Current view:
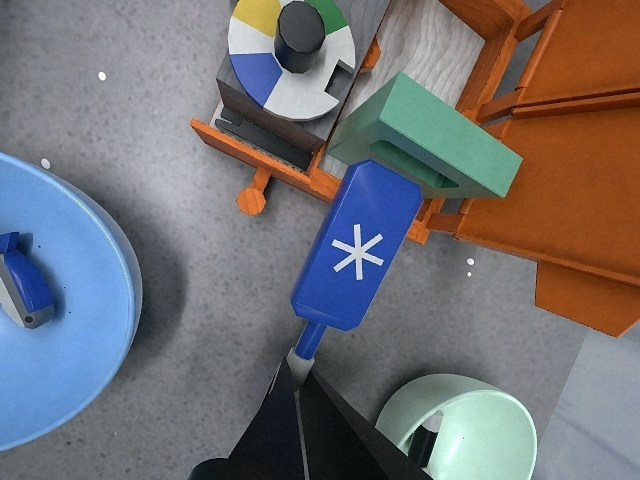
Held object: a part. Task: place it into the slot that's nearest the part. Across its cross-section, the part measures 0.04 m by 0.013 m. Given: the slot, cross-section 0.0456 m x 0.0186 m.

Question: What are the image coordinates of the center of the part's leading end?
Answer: (392, 172)

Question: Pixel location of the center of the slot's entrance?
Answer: (413, 166)

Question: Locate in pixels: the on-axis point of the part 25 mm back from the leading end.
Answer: (369, 218)

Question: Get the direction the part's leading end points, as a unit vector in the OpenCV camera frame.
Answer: [0.42, -0.90, -0.14]

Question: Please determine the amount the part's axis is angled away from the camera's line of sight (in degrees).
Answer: 79

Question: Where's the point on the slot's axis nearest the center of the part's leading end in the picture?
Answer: (408, 177)

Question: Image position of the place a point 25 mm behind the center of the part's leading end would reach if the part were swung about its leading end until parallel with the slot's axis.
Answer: (370, 219)

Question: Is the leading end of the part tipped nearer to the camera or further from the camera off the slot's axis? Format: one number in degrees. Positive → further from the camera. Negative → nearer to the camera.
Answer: -6

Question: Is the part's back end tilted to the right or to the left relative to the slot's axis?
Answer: left

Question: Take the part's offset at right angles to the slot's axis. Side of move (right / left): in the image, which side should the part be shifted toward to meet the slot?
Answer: Right

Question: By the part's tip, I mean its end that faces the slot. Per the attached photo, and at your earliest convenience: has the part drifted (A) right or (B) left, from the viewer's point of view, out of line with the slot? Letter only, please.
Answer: B
